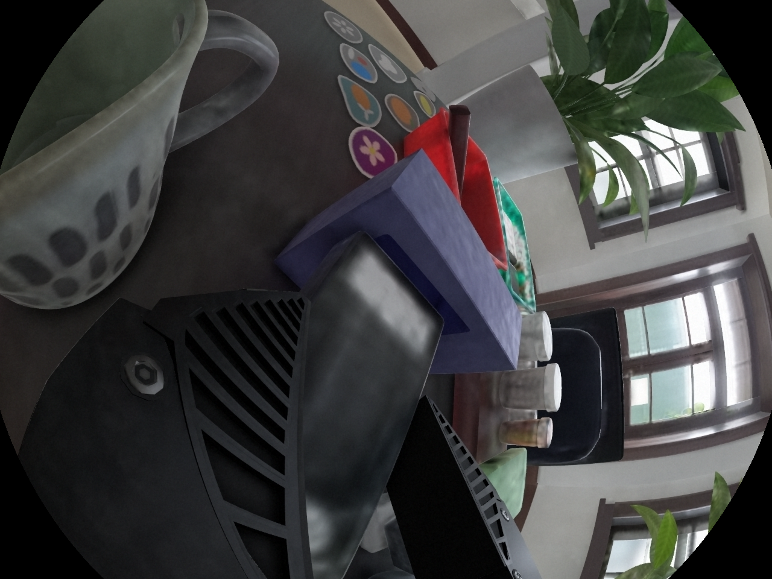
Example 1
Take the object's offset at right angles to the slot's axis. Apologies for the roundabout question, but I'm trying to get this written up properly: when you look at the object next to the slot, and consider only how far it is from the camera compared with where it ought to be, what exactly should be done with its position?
Move it farther from the camera

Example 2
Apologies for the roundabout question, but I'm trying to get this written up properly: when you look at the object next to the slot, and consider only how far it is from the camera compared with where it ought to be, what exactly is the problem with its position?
It's too close to the camera

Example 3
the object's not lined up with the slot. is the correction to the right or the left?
to the right

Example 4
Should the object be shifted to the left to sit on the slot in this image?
No
